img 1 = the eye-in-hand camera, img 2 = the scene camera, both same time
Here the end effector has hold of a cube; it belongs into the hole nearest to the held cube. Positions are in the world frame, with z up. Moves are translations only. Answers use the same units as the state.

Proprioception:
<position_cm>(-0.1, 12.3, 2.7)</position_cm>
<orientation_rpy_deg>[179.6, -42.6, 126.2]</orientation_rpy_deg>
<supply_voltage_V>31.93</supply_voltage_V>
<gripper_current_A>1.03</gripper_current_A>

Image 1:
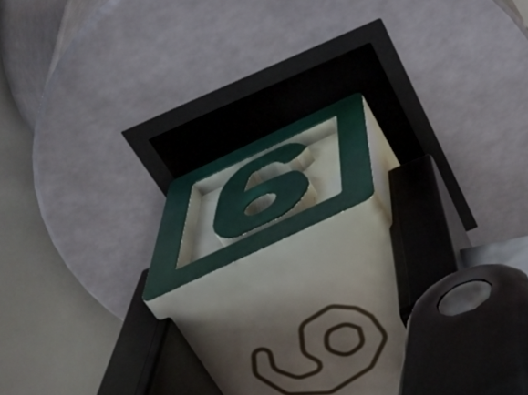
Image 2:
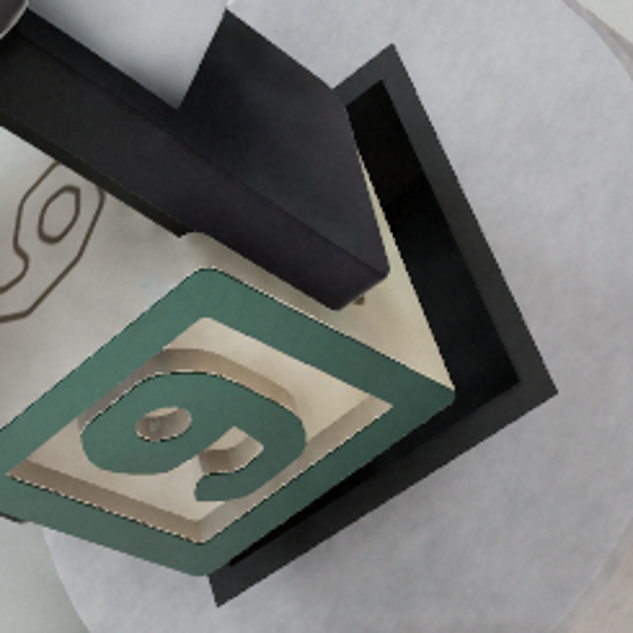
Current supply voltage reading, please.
31.93 V
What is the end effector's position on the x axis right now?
-0.1 cm
